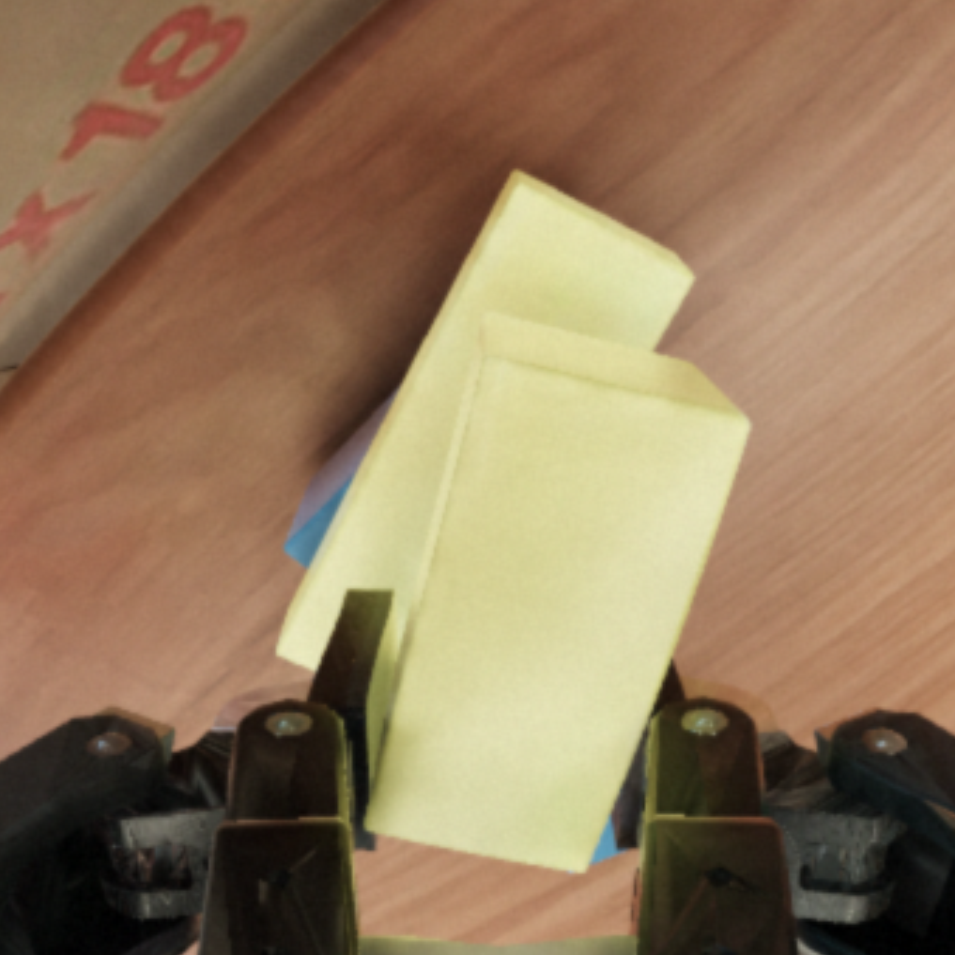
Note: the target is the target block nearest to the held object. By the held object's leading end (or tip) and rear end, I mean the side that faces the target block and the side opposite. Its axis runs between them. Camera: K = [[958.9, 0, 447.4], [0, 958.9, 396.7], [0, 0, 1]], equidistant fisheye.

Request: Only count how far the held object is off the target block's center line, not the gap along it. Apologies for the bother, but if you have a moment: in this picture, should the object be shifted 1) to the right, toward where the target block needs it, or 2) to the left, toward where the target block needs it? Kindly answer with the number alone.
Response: 2
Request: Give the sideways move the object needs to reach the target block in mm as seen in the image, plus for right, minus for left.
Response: -9.2 mm
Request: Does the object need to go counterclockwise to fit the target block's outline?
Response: No
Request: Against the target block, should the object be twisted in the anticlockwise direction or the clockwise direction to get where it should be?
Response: clockwise
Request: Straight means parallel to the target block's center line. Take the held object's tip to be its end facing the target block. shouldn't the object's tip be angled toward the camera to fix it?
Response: yes
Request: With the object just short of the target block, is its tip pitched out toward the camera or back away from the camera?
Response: Back away from the camera
